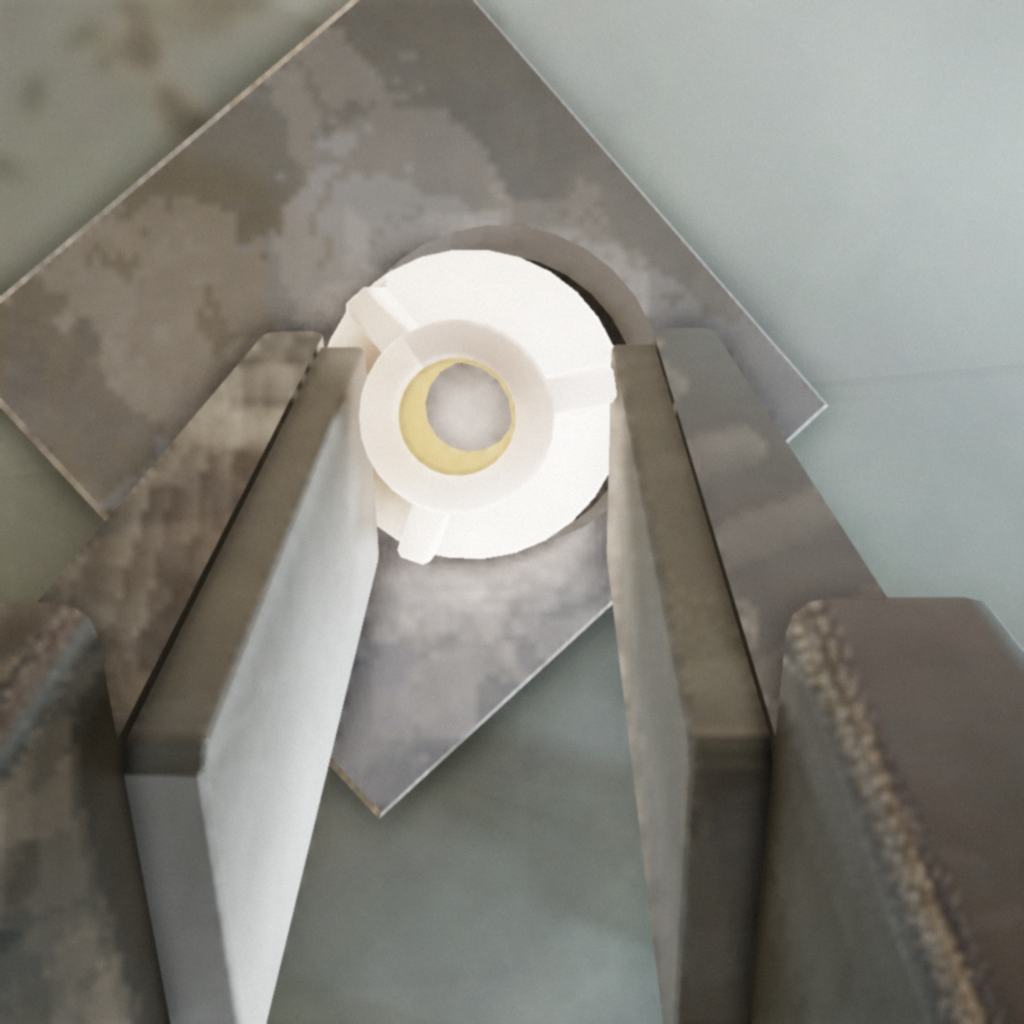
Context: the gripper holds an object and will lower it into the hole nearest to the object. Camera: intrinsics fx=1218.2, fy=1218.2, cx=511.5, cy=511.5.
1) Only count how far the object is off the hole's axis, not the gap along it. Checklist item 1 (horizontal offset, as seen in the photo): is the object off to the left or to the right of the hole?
Left
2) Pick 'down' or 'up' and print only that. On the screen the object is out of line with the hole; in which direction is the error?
down
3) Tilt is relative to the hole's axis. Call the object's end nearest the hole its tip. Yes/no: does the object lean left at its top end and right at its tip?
yes
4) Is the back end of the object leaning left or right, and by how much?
Left, 7°
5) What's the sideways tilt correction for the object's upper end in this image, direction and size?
Right, 7°
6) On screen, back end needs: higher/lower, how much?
Higher, 8°
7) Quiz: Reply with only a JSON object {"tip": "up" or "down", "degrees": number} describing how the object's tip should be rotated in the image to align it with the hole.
{"tip": "down", "degrees": 8}
